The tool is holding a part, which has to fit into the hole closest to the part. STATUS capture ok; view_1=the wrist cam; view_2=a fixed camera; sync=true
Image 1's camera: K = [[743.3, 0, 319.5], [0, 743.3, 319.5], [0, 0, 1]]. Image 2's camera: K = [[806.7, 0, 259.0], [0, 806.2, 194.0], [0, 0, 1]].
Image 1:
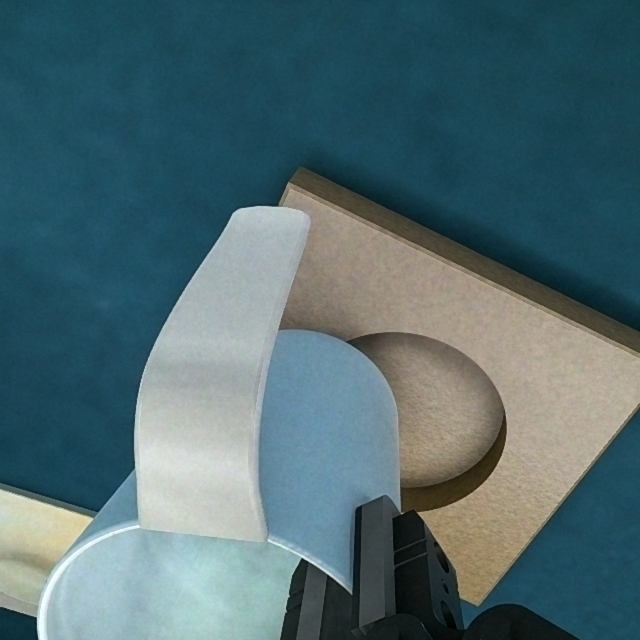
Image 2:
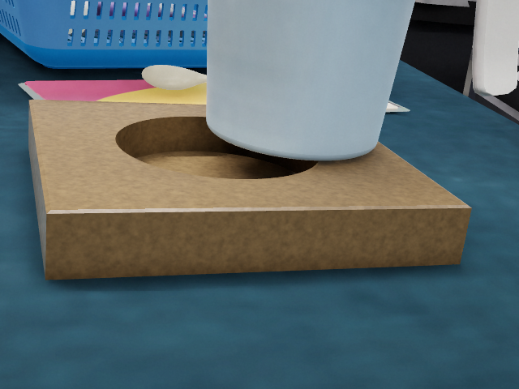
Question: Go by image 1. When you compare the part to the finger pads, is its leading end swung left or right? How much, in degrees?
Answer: Right, 5 degrees
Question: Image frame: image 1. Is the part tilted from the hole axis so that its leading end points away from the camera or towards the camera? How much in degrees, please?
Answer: Away, 1 degree
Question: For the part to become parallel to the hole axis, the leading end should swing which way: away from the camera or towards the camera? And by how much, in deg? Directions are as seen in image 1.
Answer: Towards, 1 degree
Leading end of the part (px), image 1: (303, 412)
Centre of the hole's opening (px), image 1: (397, 427)
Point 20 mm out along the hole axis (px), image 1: (392, 464)
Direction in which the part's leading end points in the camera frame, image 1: [0.16, -0.41, 0.90]
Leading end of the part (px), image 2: (291, 134)
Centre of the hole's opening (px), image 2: (218, 144)
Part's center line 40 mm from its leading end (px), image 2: (305, 25)
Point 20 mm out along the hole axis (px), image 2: (223, 88)
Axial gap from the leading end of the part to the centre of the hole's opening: 1.3 mm
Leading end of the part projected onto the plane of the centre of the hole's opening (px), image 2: (290, 137)
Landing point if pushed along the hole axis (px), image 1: (304, 410)
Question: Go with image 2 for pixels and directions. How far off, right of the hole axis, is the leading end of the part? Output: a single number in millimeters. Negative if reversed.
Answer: 25.4
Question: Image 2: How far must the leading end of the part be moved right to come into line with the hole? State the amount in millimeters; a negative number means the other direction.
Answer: -25.4
